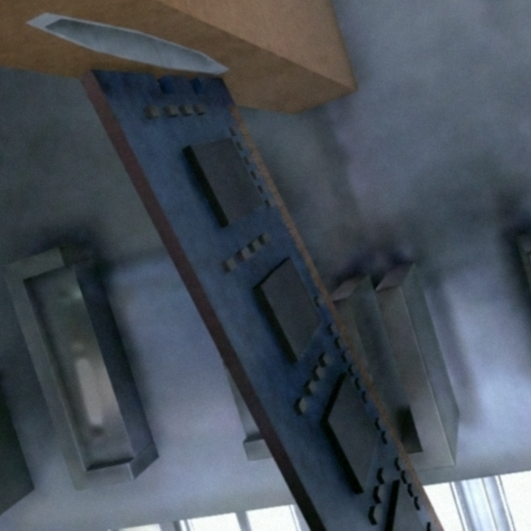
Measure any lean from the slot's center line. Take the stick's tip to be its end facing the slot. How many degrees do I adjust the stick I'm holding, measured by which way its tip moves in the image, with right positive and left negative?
8.8°
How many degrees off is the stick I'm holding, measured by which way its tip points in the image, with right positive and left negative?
-8.8°
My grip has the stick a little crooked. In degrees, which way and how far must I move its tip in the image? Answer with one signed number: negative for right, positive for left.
-8.8°
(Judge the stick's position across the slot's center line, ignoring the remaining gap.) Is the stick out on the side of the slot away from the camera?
Yes
